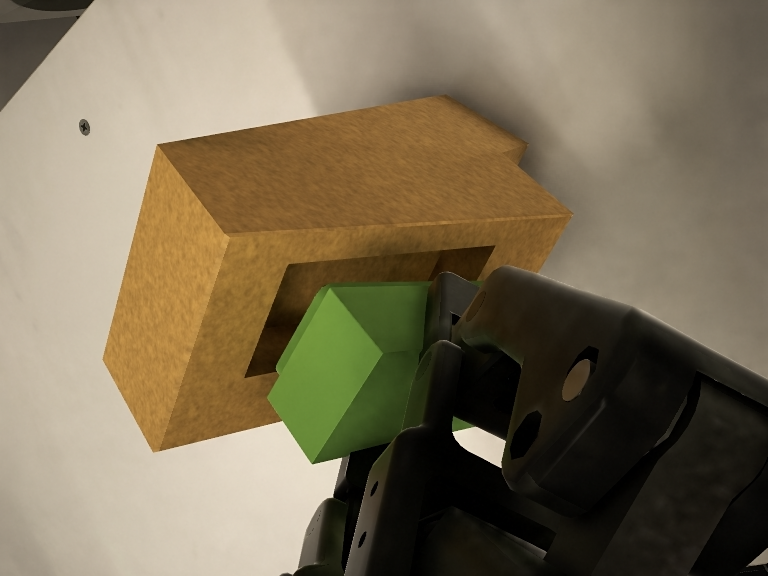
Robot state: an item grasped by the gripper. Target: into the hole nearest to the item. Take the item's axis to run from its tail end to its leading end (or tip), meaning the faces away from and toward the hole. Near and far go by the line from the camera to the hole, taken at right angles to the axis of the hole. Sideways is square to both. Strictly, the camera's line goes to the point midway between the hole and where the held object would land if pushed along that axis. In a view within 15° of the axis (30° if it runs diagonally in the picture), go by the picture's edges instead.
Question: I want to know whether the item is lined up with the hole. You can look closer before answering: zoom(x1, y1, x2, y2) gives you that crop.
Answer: zoom(60, 90, 520, 550)
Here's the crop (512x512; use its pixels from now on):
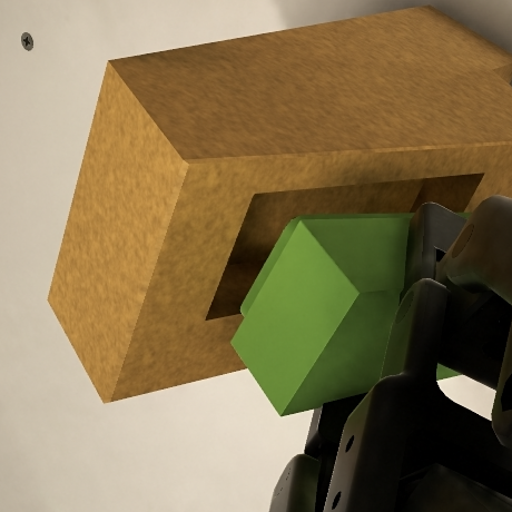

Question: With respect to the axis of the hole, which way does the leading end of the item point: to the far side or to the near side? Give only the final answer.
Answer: near side

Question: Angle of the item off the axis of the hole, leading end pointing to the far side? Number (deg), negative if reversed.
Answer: -1.7

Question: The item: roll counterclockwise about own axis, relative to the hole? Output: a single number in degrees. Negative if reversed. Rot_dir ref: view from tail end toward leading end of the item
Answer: -6.8

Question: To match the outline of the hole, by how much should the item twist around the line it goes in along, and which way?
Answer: Anticlockwise, 6.8°.

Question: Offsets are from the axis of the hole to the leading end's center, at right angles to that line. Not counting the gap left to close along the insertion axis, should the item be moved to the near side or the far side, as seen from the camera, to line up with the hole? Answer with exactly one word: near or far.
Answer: near

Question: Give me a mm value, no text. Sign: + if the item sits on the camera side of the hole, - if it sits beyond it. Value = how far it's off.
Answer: -2.3

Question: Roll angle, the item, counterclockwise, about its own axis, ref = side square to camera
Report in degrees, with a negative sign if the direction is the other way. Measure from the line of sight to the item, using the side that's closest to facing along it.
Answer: 33.5

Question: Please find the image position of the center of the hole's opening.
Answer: (354,241)

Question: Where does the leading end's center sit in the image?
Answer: (365,258)

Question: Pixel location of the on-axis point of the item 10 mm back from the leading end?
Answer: (391,290)

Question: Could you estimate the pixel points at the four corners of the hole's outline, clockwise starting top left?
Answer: (253,193), (485,172), (428,277), (204,320)

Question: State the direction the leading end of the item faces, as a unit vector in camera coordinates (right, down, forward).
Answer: [-0.56, -0.65, 0.51]

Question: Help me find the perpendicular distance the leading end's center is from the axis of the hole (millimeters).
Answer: 2.4 mm
